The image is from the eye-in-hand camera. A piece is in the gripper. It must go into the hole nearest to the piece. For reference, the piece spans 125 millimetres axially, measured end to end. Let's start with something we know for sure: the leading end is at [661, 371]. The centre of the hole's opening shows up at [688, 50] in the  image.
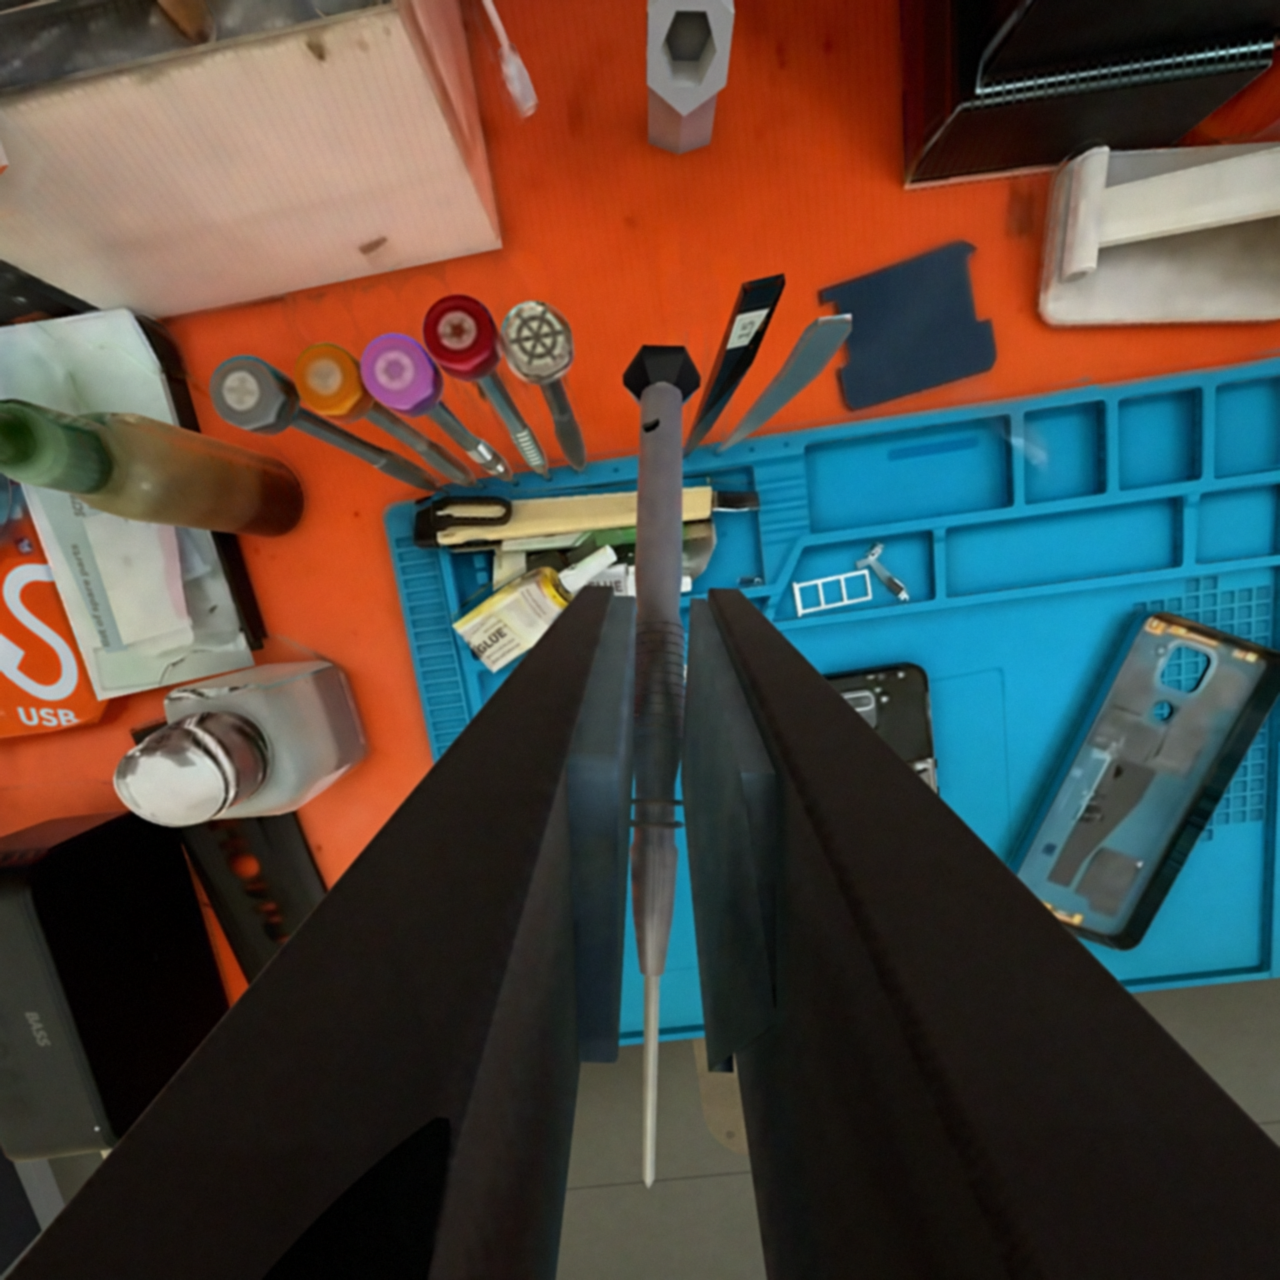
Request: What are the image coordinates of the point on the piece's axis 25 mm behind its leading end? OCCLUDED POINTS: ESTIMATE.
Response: [660, 477]

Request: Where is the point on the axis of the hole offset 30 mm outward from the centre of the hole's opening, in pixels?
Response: [689, 95]

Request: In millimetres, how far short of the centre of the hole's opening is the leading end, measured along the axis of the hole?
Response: 145.3 mm

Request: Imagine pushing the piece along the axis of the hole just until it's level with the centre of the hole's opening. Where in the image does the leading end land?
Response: [666, 52]

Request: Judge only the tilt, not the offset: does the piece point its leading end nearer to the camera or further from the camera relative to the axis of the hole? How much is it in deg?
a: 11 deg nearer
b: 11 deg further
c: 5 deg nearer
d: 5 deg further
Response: c
